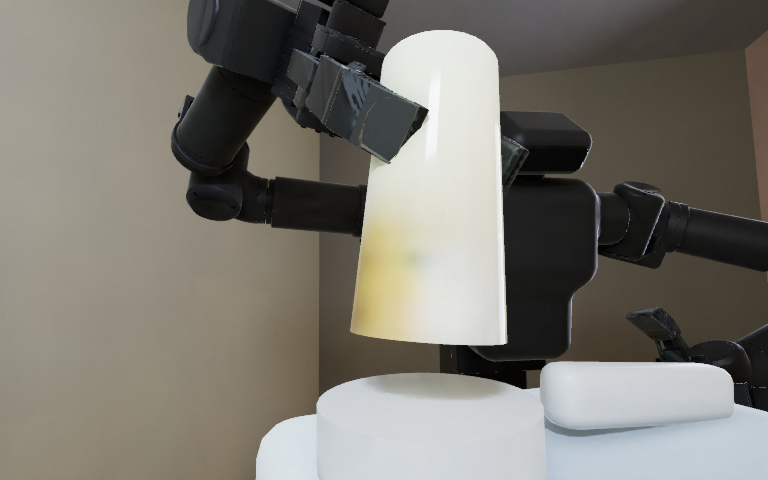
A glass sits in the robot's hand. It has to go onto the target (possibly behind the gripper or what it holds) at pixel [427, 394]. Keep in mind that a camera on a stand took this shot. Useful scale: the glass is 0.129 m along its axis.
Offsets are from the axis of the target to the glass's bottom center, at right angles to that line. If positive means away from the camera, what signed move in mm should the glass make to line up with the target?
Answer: +2 mm

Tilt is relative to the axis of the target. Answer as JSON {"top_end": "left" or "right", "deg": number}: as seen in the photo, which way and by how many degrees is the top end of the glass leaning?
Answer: {"top_end": "right", "deg": 4}

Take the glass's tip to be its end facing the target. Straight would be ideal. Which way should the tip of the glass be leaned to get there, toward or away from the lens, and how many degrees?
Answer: Away from the lens, 4°

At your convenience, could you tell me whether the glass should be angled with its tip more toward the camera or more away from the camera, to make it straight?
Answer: Away

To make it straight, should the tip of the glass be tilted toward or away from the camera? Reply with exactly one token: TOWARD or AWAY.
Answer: AWAY
